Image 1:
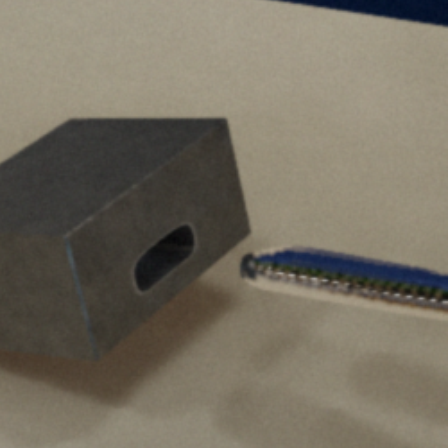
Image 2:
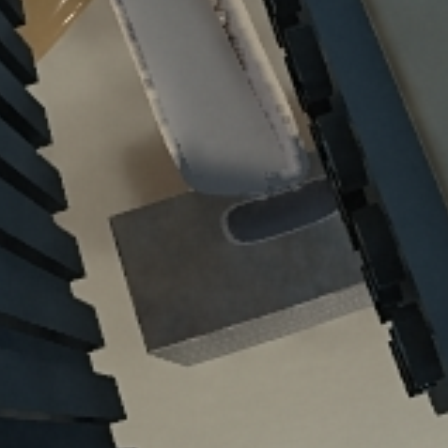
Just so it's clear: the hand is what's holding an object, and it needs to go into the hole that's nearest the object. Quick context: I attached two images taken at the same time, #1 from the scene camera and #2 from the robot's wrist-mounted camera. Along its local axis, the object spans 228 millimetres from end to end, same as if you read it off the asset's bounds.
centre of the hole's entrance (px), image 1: (164, 256)

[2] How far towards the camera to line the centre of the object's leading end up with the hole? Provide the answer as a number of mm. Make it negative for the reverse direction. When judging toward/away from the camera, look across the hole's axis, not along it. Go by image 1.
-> 3.9

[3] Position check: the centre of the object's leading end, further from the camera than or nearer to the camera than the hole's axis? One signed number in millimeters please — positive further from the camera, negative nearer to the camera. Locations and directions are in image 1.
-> 3.9

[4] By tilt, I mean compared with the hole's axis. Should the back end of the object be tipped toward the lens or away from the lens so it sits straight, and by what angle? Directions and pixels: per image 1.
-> Toward the lens, 4°

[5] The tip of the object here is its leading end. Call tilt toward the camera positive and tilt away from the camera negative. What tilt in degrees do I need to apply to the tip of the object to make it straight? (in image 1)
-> -4°

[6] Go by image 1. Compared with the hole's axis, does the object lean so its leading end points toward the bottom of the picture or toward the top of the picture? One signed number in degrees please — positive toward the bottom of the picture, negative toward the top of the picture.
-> -6

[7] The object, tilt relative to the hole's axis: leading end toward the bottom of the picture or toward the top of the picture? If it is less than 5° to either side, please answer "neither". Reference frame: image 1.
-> up
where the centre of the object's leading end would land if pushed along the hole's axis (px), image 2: (262, 209)
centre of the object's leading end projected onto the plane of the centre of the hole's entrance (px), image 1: (176, 255)
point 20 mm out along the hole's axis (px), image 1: (251, 262)

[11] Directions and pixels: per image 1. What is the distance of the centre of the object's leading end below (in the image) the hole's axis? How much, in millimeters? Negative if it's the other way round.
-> -0.3
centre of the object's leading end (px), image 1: (249, 260)
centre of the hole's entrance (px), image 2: (284, 211)
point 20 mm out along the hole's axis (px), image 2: (276, 183)
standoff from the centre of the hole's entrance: 17.1 mm
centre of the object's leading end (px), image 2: (253, 186)
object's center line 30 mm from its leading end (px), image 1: (396, 287)
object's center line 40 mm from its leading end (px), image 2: (203, 69)

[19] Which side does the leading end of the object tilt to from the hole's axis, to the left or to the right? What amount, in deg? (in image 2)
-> right, 3°

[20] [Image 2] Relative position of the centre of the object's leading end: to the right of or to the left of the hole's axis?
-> left

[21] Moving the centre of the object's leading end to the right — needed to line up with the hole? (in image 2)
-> yes
